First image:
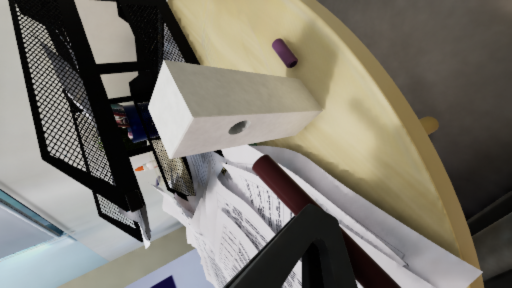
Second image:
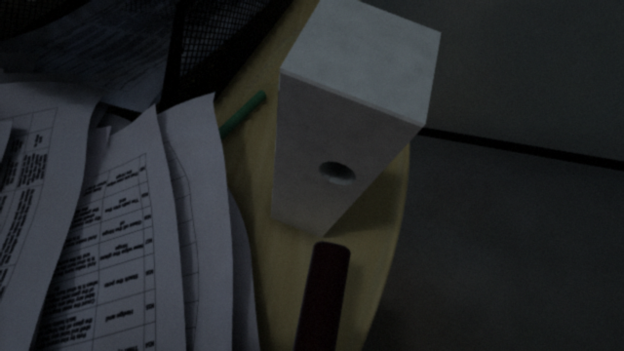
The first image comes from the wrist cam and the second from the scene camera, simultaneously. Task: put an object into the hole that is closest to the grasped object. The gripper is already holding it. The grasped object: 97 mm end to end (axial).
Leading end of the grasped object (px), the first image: (258, 160)
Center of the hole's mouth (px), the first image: (239, 127)
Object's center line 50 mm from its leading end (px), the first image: (335, 239)
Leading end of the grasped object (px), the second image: (333, 243)
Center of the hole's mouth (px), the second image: (337, 174)
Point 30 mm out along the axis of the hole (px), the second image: (307, 260)
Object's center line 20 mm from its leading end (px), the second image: (318, 322)
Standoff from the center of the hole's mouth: 24 mm
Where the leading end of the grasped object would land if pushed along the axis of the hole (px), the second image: (354, 172)
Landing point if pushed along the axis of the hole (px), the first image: (236, 123)

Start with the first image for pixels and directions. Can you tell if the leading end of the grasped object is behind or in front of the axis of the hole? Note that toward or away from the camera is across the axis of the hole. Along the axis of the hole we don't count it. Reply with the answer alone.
In front

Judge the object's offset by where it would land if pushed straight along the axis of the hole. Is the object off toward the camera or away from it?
toward

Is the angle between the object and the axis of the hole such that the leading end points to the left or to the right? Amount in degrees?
Left, 14 deg
